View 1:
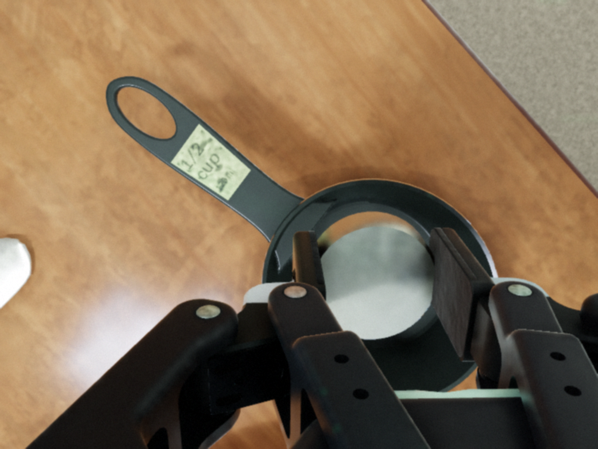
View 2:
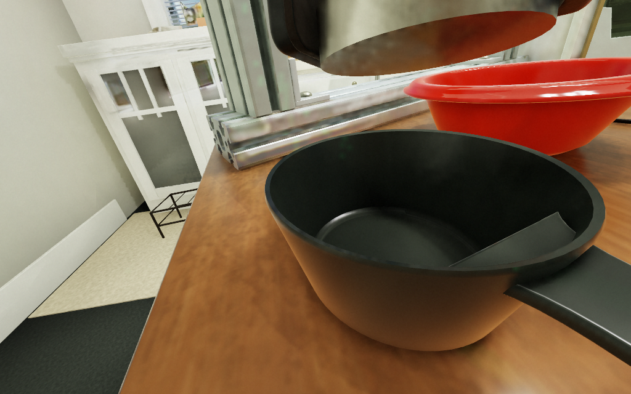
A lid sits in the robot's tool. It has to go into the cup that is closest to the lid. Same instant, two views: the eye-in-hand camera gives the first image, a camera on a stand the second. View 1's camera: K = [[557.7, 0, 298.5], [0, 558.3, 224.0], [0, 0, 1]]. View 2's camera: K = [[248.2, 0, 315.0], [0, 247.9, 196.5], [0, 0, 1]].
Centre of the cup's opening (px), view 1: (380, 295)
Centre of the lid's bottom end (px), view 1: (368, 270)
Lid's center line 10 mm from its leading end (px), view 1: (374, 284)
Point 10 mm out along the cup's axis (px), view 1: (383, 303)
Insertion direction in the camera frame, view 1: [0.04, -0.14, 0.99]
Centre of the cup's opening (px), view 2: (395, 166)
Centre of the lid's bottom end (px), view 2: (419, 55)
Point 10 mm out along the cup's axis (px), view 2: (397, 134)
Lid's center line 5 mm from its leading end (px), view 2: (419, 25)
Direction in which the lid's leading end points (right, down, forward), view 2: [0.10, 0.95, 0.28]
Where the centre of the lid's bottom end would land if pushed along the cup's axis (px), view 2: (409, 193)
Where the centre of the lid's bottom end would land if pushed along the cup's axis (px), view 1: (361, 251)
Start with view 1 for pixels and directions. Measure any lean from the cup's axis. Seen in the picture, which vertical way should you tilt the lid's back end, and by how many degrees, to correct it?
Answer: Up, 11.4°
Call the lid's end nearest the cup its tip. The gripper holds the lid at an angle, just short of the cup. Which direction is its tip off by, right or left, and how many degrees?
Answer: Left, 4.6 degrees
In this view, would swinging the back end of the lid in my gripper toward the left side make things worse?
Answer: No
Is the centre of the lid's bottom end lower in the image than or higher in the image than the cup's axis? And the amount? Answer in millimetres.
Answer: Higher, 16.2 mm
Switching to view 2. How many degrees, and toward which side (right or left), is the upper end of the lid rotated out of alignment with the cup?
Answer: 2.5° to the left
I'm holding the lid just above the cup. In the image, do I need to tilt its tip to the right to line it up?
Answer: No
